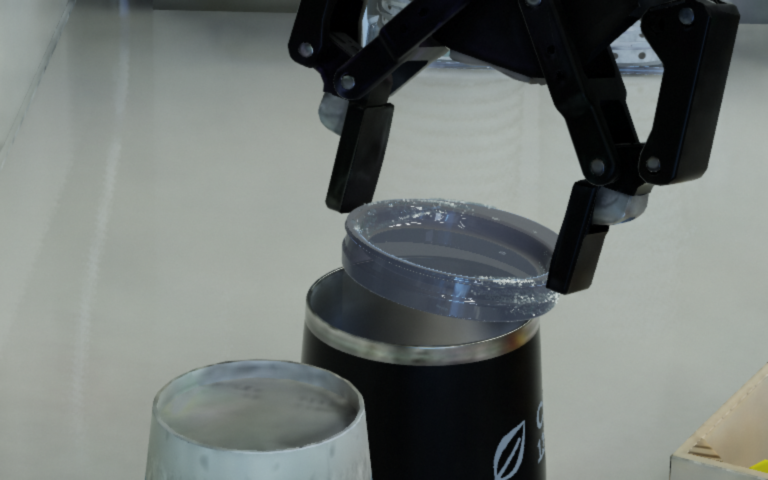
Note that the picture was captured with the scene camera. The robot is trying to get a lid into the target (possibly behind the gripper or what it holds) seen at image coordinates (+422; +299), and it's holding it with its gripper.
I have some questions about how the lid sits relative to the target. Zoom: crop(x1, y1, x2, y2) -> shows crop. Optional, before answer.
crop(220, 20, 680, 480)
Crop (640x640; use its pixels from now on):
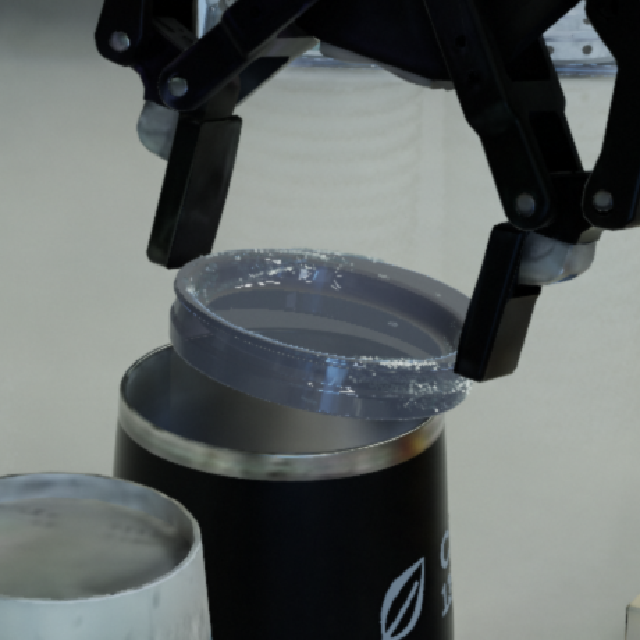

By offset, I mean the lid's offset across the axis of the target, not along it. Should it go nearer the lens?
No

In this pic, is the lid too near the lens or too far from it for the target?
Too near

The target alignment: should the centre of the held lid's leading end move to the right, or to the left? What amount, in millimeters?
8.9 mm left

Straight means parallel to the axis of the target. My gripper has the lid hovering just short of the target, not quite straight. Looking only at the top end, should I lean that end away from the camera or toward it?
Toward the camera.

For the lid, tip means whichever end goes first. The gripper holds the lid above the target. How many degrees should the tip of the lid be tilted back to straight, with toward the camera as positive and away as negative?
-3°
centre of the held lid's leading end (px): [319, 364]
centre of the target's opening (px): [281, 389]
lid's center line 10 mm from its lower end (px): [327, 325]
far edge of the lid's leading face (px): [319, 314]
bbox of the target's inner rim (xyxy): [125, 329, 436, 453]
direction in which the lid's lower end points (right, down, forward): [-0.18, 0.93, 0.32]
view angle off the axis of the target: 67°
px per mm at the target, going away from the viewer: 1.6
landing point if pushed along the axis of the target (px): [318, 396]
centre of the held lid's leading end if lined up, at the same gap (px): [282, 356]
